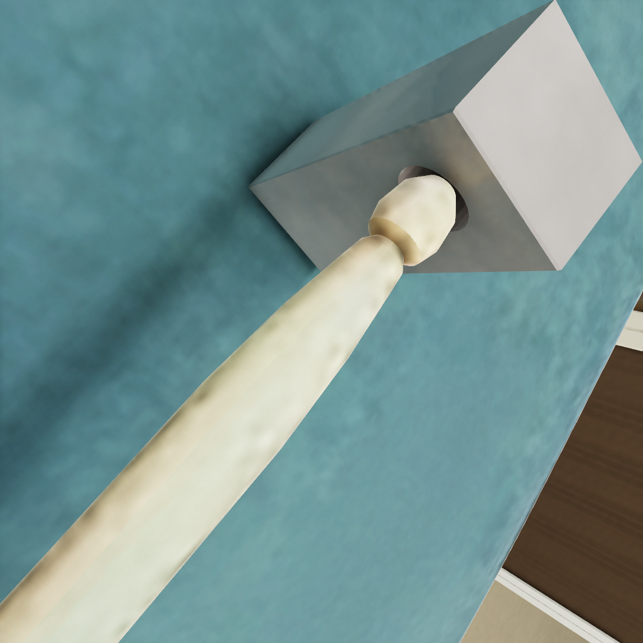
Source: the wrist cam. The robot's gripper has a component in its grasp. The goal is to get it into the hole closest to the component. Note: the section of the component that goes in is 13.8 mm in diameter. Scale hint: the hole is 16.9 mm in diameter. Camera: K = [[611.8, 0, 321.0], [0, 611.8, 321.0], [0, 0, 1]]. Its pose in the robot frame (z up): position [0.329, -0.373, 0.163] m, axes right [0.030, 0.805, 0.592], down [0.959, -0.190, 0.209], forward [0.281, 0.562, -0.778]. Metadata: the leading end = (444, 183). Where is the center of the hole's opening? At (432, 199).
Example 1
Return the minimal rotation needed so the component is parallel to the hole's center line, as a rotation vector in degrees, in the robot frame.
[0, 0, 0]
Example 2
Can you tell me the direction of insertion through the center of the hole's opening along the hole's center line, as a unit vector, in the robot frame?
[-0.59, 0.81, 0.00]
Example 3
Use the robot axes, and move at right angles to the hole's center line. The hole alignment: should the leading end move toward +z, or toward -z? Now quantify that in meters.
-z, 0.0069 m
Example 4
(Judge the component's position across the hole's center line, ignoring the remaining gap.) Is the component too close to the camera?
Yes.
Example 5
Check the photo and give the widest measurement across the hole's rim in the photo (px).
85 px
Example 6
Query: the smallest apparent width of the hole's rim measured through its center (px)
46 px
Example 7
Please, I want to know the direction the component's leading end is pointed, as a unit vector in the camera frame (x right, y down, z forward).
[0.63, -0.72, 0.30]
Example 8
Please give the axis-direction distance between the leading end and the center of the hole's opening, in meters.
0.0011 m
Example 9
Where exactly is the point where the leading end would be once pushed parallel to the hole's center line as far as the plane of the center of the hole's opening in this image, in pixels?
(448, 180)
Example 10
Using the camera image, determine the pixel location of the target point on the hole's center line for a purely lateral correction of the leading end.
(429, 203)
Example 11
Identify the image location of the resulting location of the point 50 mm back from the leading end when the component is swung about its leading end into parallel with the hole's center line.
(268, 385)
